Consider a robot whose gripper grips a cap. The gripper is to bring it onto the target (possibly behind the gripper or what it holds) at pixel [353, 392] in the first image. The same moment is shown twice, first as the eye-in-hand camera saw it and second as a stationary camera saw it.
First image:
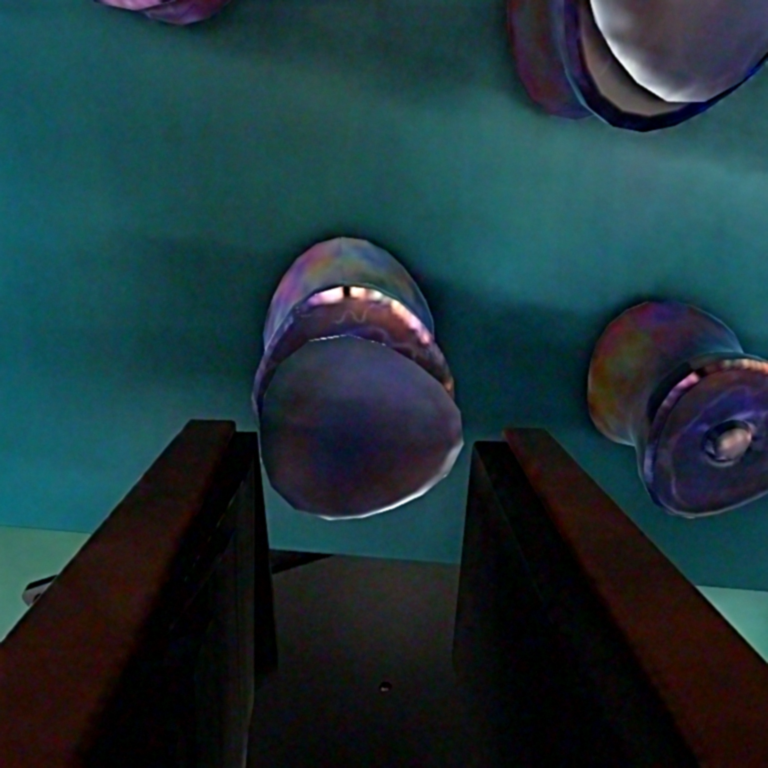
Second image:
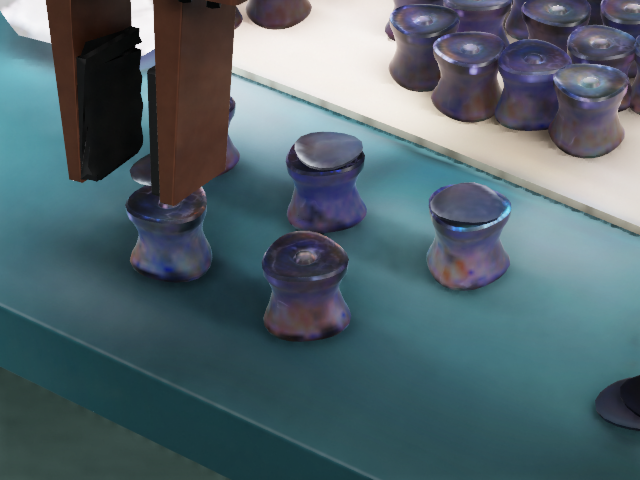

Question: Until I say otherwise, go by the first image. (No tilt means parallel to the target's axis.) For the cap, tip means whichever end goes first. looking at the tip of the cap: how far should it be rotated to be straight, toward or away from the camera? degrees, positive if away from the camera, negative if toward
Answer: -3°
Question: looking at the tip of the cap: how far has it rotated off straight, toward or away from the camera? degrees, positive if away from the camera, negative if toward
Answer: +3°
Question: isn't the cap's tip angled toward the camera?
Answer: no
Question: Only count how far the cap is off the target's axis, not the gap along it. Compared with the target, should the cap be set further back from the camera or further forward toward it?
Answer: Further back
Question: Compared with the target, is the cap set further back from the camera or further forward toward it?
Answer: Further forward
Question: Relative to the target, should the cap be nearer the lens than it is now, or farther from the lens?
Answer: Farther
